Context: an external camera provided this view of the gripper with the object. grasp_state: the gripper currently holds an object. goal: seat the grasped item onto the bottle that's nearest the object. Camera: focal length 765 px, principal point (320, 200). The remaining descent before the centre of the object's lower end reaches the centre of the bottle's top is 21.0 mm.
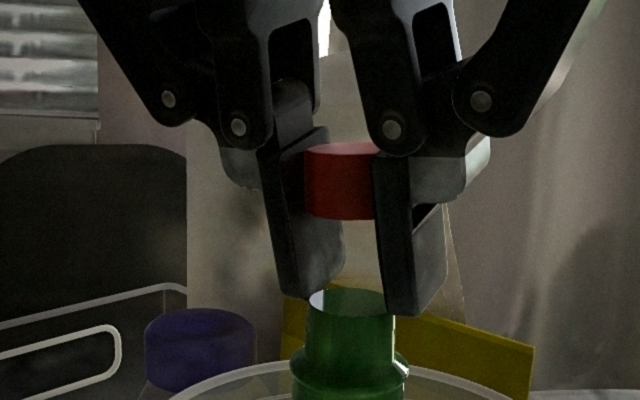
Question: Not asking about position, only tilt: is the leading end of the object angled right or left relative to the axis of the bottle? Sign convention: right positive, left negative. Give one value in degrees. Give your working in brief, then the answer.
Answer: Leading end at (357, 209)
10 mm back along its center line: (356, 166)
If it were straight, that would be at (360, 166)
The difference has a component of 3.5 px left
At about 4.42 px/mm, that's 3.5 / 4.42 = 0.8 mm
Its rear end leans asin(0.8 / 10) = 5° that way, so its leading end points right
So: 5
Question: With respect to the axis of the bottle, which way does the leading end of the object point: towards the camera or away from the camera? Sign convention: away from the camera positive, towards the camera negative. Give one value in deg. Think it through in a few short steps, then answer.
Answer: If it were straight, the object would be seen about 77° from end-on
It's seen about 78° from end-on
Its rear end leans 78 - 77 = 1° away from the camera, so its leading end points towards the camera
So: -1
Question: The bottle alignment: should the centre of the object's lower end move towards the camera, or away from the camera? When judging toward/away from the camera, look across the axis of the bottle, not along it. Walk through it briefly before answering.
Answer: Leading end at (357, 209), bottle at (352, 301)
Gap along the axis ≈ 21.0 mm
Pushed straight on, it lands at (352, 296)
Its miss has a component of 4.4 px away from the camera
Scale that way ≈ 1.43 px/mm
Offset = 4.4 / 1.43 = 3.1 mm
So: Towards
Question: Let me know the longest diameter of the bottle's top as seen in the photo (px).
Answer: 88
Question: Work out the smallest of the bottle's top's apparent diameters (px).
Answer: 30
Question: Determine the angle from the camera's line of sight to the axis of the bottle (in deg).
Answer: 71
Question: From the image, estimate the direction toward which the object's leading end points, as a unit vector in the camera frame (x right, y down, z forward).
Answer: [0.03, 0.98, 0.19]
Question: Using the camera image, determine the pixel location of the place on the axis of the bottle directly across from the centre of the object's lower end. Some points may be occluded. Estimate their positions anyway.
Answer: (357, 212)
